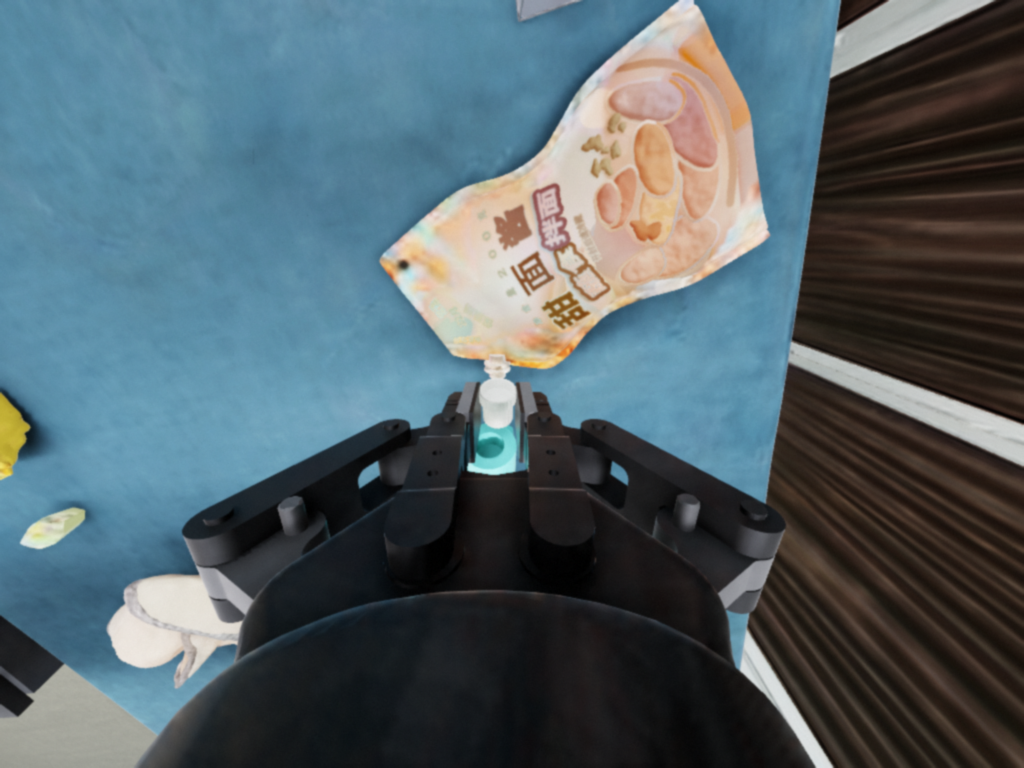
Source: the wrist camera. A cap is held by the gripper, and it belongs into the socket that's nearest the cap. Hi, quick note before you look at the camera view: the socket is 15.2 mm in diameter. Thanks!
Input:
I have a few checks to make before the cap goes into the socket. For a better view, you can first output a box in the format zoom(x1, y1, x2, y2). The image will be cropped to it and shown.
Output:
zoom(440, 360, 570, 490)
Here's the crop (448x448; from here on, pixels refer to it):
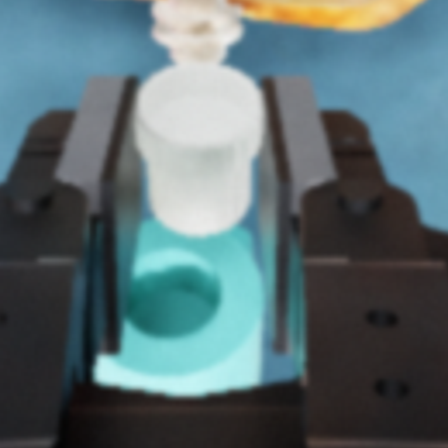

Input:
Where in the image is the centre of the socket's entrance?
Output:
(170, 292)

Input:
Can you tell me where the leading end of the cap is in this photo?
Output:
(200, 198)

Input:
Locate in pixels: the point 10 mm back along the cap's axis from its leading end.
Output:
(199, 150)

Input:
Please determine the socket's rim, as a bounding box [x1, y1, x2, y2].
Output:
[117, 249, 222, 339]

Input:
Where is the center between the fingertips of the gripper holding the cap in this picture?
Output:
(199, 160)

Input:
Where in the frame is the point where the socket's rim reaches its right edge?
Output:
(222, 290)

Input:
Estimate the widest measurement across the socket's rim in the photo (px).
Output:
105

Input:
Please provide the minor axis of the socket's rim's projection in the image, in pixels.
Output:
89

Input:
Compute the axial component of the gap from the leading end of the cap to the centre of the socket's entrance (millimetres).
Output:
11.5

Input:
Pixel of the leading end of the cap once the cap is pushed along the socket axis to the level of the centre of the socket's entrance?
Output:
(200, 244)

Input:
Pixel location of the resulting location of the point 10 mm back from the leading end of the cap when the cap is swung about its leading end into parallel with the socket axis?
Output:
(199, 155)

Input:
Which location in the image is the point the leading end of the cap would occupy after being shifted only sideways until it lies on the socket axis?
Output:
(167, 248)

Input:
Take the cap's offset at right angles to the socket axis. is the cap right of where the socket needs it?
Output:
yes

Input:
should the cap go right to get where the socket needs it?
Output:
no

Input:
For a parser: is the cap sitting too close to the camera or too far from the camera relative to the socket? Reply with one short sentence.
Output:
It is too far from the camera.

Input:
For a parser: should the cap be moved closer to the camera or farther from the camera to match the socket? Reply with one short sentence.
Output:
It should be moved closer to the camera.

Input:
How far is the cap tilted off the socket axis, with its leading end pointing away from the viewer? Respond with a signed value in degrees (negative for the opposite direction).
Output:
-5
